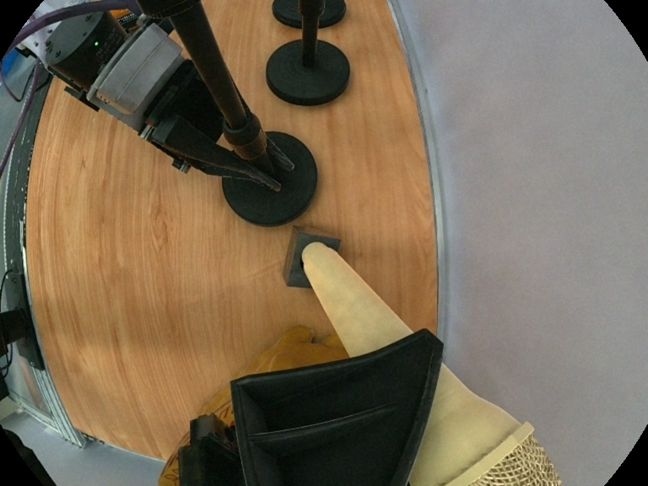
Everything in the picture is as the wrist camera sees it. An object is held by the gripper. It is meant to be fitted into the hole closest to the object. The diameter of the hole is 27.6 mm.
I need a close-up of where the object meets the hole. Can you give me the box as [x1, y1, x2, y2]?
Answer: [250, 200, 370, 320]
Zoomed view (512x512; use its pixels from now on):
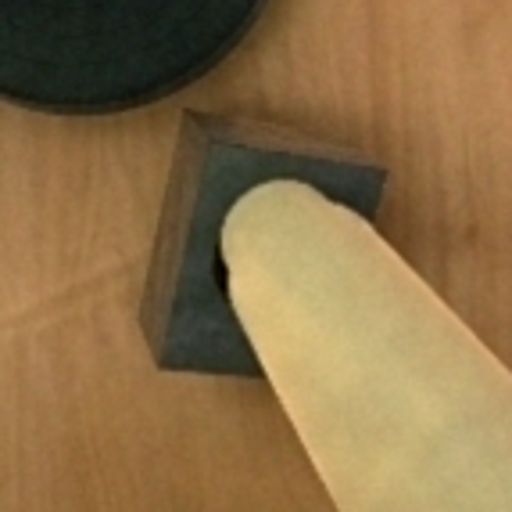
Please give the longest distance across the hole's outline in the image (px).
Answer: 125 px
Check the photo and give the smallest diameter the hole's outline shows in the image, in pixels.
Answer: 110 px
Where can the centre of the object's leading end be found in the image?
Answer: (277, 234)
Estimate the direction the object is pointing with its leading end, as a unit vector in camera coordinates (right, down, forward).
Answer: [-0.31, -0.35, 0.89]
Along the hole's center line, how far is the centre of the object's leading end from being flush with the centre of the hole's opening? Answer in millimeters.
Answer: 4.3 mm
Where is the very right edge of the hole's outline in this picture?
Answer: (332, 253)
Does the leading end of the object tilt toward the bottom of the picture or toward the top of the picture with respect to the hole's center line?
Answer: Up
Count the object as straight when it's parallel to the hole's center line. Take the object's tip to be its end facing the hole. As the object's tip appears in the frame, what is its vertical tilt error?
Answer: Tip tilted up
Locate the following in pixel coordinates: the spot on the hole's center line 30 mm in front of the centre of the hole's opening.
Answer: (317, 319)
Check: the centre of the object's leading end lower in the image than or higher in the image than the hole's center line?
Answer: Higher
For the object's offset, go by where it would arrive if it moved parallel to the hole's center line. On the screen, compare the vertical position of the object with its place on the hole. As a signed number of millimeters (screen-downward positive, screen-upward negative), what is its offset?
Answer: -8.2 mm
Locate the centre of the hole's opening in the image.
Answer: (273, 261)
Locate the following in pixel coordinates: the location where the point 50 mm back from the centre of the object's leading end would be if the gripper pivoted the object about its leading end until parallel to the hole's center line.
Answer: (361, 336)
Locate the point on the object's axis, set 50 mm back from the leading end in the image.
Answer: (356, 345)
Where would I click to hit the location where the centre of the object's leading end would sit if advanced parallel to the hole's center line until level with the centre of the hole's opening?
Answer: (271, 226)
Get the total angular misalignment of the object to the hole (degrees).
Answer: 2°
